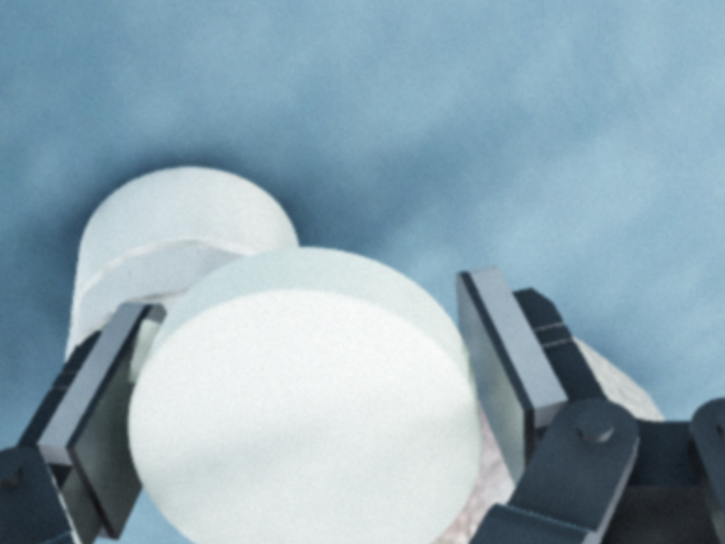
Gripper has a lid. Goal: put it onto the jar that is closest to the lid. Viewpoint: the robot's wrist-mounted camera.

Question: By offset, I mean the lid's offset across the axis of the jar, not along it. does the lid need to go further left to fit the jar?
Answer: yes
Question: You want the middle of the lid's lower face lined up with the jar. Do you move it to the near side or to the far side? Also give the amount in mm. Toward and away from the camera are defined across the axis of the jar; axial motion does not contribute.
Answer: Far side, 21 mm
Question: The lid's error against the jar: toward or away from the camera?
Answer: Toward
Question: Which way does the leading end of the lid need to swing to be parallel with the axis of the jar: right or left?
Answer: Left
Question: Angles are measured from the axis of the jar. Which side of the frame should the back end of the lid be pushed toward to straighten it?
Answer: Right
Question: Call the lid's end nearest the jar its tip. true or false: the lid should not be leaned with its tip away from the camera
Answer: true
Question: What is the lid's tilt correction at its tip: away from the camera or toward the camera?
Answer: The tip needs 13° toward the camera.
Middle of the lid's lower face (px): (310,396)
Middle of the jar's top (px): (193,390)
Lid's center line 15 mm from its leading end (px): (303,449)
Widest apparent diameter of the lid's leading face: 325 px
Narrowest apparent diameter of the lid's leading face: 274 px
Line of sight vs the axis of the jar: 44°
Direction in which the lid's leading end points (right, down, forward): [0.02, -0.42, 0.91]
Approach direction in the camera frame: [-0.17, -0.60, 0.78]
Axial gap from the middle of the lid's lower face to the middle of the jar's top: 26 mm
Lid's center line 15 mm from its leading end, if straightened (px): (322,465)
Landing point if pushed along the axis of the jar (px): (293,297)
